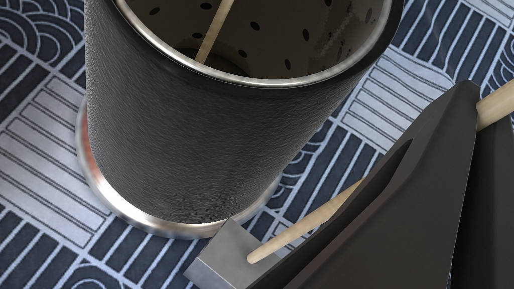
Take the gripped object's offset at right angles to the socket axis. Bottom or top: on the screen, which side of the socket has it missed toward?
bottom
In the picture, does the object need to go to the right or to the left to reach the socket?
It needs to go to the right.
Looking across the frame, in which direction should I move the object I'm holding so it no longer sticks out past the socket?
To the right.
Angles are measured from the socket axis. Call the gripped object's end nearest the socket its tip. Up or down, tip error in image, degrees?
Up 2°
